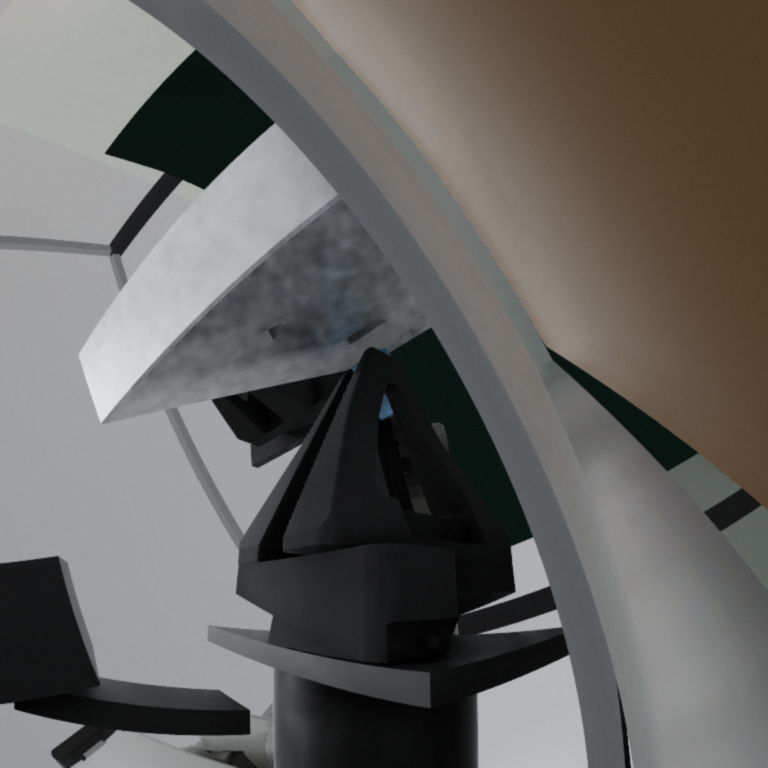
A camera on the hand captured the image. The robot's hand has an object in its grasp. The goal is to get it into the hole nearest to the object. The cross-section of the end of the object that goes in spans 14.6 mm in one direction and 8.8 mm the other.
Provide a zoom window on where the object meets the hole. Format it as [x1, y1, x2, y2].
[270, 270, 400, 400]
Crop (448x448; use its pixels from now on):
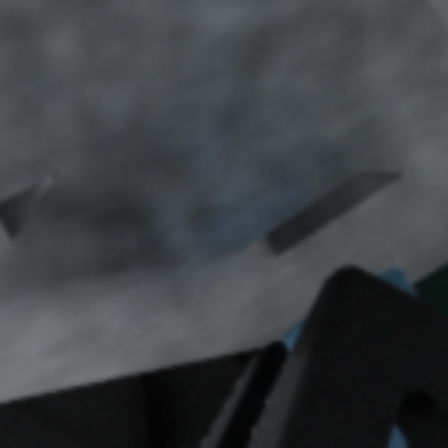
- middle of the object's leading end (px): (335, 299)
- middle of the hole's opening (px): (317, 216)
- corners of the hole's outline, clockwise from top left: (226, 261), (363, 170), (405, 173), (276, 257)
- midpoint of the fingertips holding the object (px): (349, 331)
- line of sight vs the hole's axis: 78 degrees
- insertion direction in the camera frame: [-0.48, -0.88, 0.06]
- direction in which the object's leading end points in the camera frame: [-0.48, -0.87, 0.08]
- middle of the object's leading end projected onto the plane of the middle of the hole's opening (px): (296, 228)
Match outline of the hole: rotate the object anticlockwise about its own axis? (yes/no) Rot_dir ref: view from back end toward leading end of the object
no
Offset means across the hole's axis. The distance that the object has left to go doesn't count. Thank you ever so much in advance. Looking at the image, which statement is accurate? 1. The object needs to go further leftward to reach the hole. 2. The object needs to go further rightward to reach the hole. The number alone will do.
2
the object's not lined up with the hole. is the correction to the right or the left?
to the right
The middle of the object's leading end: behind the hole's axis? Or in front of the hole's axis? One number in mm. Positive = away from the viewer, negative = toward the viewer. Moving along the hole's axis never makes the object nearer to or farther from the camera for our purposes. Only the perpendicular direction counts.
+0.6
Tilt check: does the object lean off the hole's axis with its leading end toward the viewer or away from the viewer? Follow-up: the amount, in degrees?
away, 1 degree
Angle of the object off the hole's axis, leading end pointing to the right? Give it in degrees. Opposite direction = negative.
0
